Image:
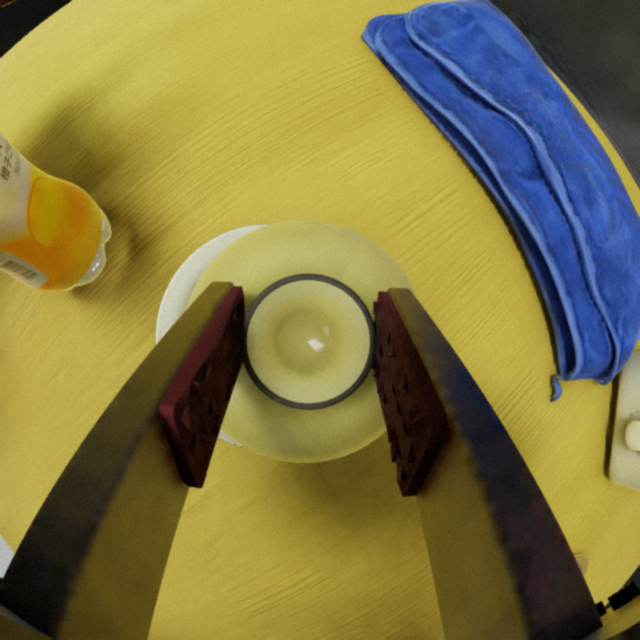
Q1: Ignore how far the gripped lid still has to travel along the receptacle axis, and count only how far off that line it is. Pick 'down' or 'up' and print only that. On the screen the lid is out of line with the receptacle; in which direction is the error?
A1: down
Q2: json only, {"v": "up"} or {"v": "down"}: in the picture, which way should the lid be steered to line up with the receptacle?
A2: {"v": "up"}
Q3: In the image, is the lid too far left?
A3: No
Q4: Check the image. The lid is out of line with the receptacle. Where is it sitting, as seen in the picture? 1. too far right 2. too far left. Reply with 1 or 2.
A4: 1
